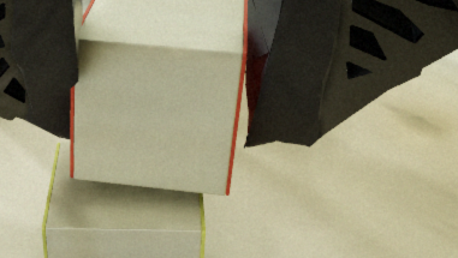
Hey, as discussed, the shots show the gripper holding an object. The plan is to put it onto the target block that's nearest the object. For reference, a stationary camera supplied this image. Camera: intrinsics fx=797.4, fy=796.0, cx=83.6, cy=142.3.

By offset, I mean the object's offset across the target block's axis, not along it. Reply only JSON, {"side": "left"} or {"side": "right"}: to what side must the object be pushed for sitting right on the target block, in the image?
{"side": "left"}
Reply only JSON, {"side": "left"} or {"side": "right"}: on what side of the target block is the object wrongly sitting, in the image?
{"side": "right"}
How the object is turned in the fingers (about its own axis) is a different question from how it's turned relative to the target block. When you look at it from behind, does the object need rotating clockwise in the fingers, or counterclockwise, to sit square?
counterclockwise
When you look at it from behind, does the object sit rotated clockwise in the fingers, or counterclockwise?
clockwise
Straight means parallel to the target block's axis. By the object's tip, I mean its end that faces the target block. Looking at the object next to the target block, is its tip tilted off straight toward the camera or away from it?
Its tip is tilted off toward the camera.
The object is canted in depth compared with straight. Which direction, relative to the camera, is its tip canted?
Toward the camera
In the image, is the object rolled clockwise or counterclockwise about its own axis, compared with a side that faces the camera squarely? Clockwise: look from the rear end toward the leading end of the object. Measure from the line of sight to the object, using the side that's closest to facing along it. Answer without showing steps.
Clockwise
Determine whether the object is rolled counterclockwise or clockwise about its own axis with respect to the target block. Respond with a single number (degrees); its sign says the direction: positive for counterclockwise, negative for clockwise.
-6
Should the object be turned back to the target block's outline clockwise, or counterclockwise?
counterclockwise
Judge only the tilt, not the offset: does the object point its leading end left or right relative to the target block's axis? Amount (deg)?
3° left
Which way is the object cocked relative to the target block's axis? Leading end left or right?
Left
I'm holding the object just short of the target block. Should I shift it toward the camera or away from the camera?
I should shift it toward the camera.
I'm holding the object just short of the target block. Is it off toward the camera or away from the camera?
It's off away from the camera.
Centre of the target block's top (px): [125, 182]
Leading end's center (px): [156, 150]
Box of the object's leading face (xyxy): [69, 111, 232, 197]
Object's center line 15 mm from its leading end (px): [160, 83]
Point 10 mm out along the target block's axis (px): [125, 140]
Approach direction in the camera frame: [0.04, 0.83, 0.55]
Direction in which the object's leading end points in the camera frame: [-0.02, 0.87, 0.50]
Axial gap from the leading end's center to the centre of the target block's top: 3 mm
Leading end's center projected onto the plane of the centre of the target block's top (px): [155, 160]
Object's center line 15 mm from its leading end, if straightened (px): [157, 86]
